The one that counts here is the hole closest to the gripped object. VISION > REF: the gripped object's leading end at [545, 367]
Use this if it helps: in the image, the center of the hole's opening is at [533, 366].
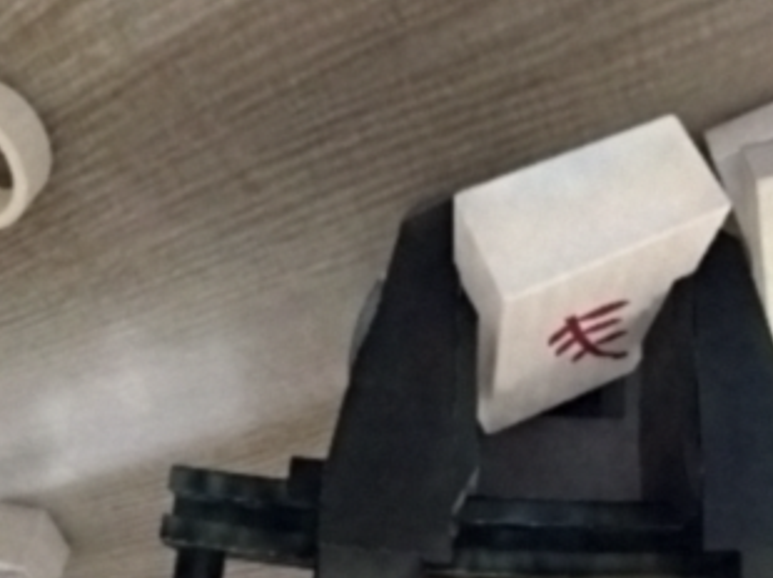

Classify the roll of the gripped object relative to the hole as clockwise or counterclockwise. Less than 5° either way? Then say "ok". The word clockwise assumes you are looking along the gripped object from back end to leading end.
counterclockwise

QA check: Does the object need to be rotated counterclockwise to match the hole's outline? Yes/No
No

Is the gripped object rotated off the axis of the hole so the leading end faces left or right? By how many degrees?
right, 0.2°

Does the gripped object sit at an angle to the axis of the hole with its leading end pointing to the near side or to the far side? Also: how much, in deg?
far side, 0.9°

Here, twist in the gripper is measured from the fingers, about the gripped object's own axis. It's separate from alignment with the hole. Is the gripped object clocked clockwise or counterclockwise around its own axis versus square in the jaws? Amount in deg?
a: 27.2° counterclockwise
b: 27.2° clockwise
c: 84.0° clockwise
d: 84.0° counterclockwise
a

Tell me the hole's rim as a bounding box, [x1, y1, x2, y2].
[437, 312, 625, 419]

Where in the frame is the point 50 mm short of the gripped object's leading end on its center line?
[583, 241]

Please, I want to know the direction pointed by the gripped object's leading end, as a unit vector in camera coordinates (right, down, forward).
[-0.06, 0.52, 0.85]

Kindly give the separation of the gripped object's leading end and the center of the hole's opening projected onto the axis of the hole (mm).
1.7 mm

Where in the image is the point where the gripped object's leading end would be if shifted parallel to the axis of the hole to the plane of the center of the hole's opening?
[544, 370]

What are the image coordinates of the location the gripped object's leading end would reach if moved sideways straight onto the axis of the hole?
[534, 363]

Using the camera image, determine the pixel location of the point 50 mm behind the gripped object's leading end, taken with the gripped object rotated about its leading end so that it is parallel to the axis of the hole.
[586, 236]

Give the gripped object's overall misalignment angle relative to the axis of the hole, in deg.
0.9°

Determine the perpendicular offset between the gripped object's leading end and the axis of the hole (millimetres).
2.0 mm
